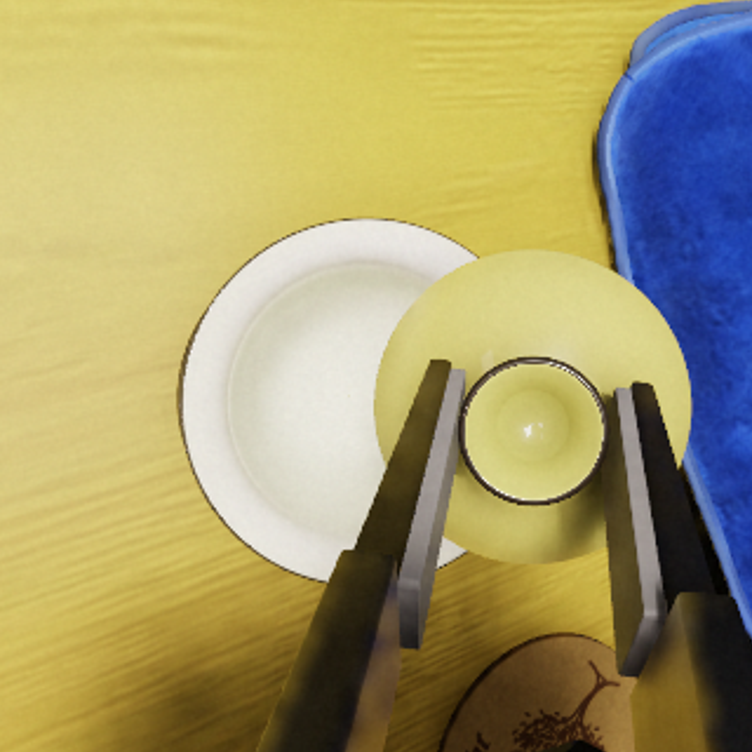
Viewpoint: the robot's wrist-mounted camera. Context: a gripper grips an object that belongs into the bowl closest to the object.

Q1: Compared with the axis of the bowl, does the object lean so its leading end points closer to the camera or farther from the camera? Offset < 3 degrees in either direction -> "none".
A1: farther
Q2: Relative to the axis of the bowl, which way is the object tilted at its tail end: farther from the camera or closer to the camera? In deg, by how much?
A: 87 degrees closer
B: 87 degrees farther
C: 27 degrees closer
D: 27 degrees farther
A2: C
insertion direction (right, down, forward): [-0.42, 0.03, 0.91]
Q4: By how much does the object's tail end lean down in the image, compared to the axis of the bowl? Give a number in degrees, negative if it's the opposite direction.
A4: 8
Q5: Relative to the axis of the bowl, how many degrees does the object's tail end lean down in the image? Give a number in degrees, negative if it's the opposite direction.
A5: 8
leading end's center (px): (530, 408)
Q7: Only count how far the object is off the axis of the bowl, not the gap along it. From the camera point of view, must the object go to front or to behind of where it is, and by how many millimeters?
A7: To front, 29.9 mm
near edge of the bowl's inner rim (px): (192, 387)
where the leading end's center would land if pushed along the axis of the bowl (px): (497, 406)
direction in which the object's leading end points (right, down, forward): [0.05, -0.07, 1.00]
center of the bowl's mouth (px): (388, 400)
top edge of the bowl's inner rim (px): (402, 229)
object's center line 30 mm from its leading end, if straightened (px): (604, 413)
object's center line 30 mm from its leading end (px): (533, 430)
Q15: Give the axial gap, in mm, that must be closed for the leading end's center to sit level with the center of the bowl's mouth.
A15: Hard to tell when looking along the axis: roughly 9 to 24 mm. A look from the side would settle it.
